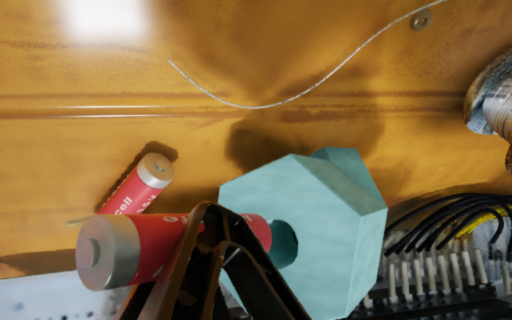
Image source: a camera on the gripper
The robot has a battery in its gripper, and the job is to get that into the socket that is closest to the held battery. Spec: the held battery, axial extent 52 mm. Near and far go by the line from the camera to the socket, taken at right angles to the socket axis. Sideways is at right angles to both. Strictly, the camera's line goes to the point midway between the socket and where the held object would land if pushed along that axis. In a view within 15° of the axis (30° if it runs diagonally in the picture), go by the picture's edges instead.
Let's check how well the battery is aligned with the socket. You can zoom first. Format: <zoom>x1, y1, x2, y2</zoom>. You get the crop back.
<zoom>60, 20, 360, 320</zoom>
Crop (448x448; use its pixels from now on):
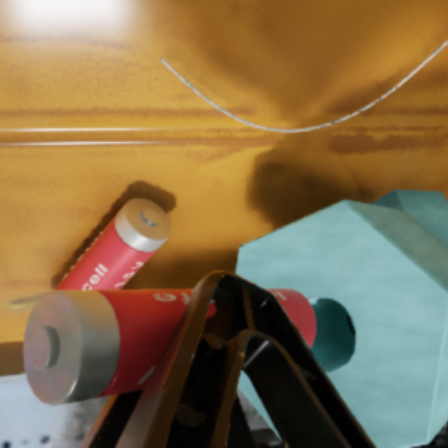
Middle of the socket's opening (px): [322, 334]
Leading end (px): [290, 323]
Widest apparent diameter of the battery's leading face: 72 px
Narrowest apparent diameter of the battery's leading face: 55 px
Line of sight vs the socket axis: 28.3 degrees
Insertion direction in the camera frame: [0.50, 0.06, 0.86]
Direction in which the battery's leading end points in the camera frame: [0.60, 0.12, 0.79]
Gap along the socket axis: 12.0 mm
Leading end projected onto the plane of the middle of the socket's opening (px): [317, 316]
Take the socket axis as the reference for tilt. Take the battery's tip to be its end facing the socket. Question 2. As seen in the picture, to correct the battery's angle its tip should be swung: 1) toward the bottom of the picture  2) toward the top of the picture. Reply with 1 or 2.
2
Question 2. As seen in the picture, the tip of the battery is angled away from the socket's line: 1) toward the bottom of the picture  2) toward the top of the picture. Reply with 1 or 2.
1
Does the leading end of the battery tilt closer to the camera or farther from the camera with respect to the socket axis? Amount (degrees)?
Closer, 5.8 degrees
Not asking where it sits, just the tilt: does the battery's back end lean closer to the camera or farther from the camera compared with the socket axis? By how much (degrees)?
Farther, 5.8 degrees
